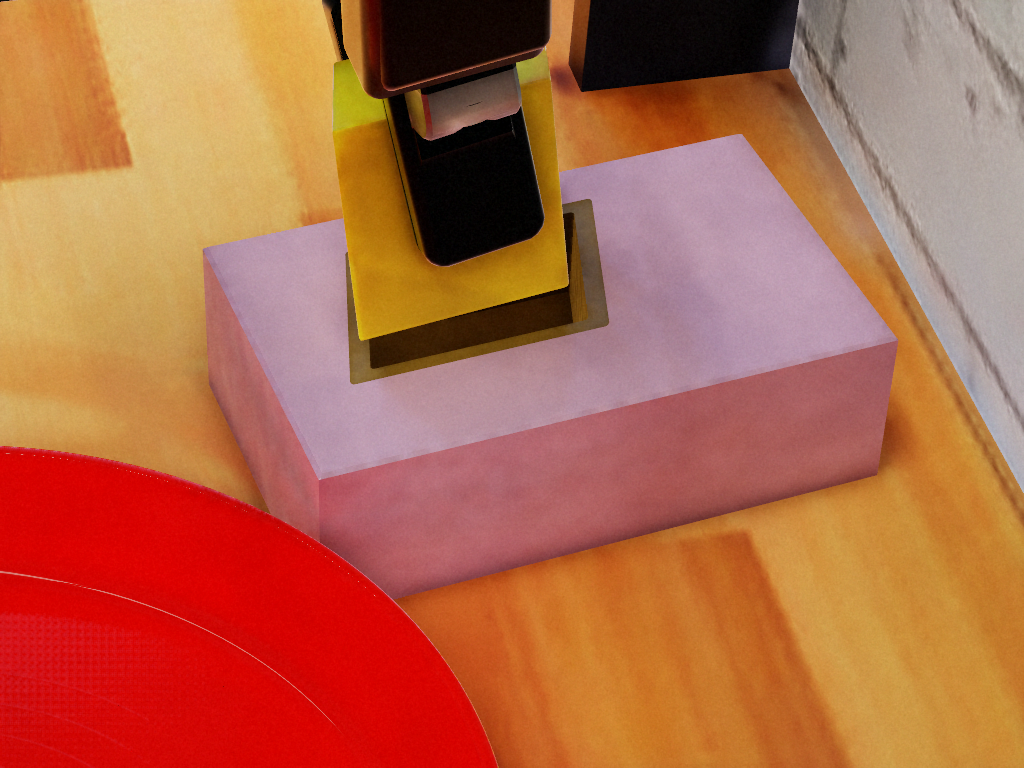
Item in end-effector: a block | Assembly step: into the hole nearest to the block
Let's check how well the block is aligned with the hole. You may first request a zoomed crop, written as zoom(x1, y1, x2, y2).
zoom(200, 20, 670, 490)
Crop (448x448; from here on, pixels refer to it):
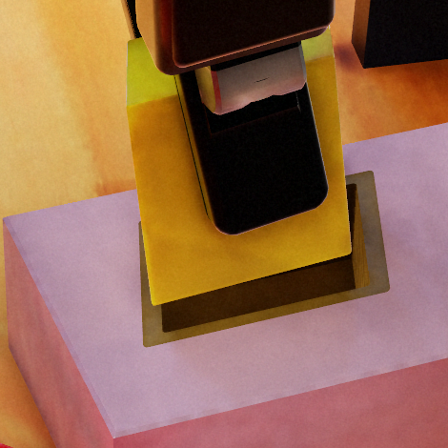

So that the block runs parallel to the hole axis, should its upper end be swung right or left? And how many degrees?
7 deg right

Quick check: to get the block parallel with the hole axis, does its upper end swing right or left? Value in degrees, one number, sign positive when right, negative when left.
7

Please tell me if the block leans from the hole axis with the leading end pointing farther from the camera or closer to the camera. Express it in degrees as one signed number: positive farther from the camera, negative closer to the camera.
-11

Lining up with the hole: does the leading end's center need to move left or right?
right

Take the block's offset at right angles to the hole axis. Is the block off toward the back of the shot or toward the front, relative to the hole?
Toward the front

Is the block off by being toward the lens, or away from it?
Toward the lens, 1.9 mm.

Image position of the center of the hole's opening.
(262, 255)

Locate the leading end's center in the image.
(250, 244)

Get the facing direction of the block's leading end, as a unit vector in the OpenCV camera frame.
[0.09, 0.86, 0.50]

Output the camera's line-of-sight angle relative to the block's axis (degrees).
62

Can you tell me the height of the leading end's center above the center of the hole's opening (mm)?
4.0

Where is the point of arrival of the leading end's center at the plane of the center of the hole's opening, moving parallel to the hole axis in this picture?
(249, 261)
